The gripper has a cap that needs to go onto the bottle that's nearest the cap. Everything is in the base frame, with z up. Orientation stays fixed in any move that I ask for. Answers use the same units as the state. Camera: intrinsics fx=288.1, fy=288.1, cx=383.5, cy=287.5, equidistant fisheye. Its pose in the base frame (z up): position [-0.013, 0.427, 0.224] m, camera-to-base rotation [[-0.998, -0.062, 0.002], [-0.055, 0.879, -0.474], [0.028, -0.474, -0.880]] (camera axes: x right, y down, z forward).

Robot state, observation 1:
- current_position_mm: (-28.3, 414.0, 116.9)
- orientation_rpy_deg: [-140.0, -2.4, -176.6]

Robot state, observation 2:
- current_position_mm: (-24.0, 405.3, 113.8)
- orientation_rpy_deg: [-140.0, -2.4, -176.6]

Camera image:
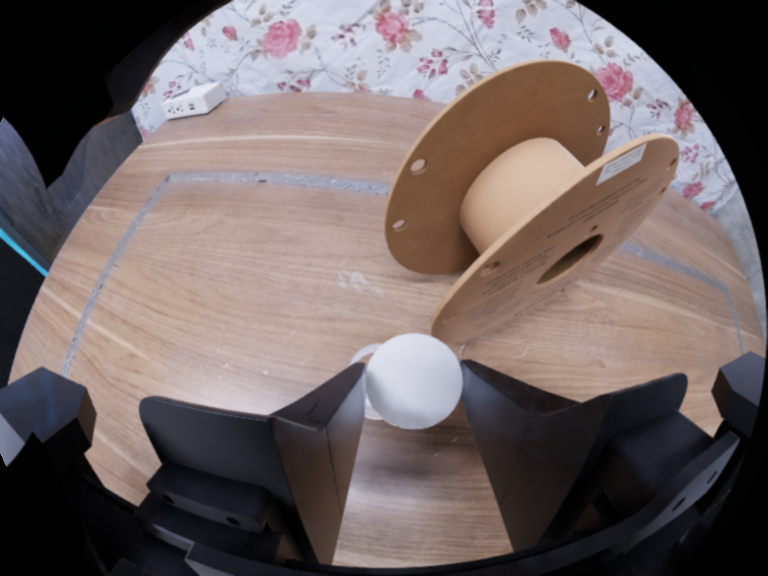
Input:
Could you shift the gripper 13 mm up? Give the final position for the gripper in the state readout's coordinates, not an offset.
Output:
(-24.0, 405.3, 126.8)
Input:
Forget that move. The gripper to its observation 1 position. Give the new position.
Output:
(-28.3, 414.0, 116.9)
